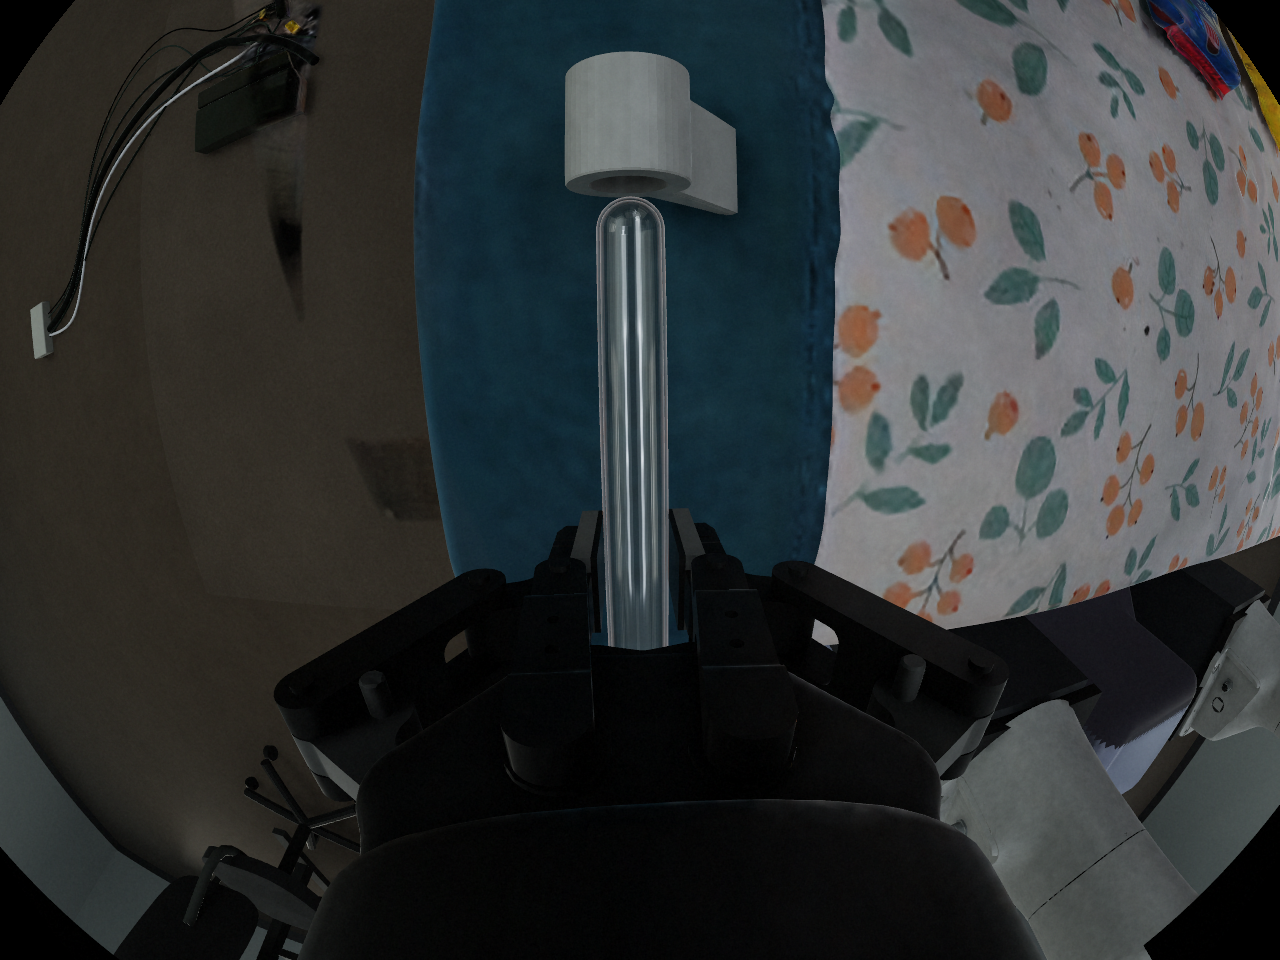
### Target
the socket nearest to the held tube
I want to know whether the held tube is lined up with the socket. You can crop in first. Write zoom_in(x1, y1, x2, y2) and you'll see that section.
zoom_in(470, 120, 850, 500)
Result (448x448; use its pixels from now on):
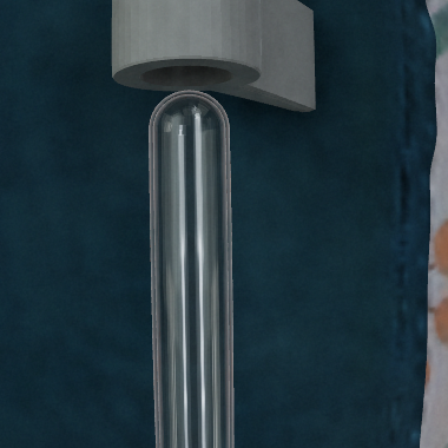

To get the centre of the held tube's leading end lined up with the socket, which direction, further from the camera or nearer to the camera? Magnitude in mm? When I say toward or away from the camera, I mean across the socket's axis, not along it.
further, 8 mm

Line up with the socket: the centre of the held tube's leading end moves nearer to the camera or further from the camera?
further

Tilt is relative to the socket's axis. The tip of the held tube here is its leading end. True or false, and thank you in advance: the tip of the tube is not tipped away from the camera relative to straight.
False

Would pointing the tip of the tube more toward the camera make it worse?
No

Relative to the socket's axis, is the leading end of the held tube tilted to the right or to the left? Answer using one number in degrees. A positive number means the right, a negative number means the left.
0

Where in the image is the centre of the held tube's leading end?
(188, 92)

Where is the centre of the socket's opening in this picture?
(186, 76)

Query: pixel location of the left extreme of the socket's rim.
(139, 78)

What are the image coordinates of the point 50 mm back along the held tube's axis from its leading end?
(191, 289)

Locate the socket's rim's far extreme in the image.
(187, 86)

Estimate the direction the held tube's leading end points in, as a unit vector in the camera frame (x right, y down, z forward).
[-0.02, -0.98, -0.21]

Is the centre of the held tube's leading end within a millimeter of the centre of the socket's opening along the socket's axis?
no

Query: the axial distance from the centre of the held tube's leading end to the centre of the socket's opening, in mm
6 mm

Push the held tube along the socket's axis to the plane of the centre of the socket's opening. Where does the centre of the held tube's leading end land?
(188, 69)

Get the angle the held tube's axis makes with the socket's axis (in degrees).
7°
